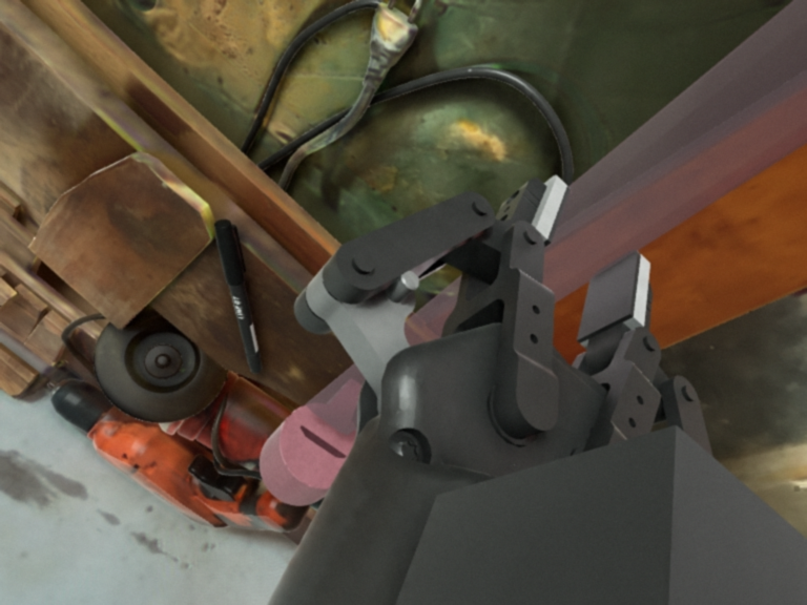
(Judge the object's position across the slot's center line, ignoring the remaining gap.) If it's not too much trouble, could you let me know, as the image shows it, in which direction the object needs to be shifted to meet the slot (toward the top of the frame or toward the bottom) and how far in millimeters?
Toward the bottom of the frame, 7.6 mm
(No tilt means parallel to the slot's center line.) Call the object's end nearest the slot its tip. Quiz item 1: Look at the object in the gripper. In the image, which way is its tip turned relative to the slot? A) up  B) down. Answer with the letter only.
A
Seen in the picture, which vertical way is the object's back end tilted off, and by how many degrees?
Down, 2°
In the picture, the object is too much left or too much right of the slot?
Too much left
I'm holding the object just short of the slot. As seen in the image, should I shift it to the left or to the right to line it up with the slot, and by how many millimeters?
To the right, 6.8 mm
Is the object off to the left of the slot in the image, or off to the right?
It's off to the left.
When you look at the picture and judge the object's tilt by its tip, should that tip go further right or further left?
The tip should go further right.
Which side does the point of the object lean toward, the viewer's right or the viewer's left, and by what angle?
The viewer's left, 3°
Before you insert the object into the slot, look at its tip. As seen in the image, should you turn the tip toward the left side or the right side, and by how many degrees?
The right side, 3 degrees
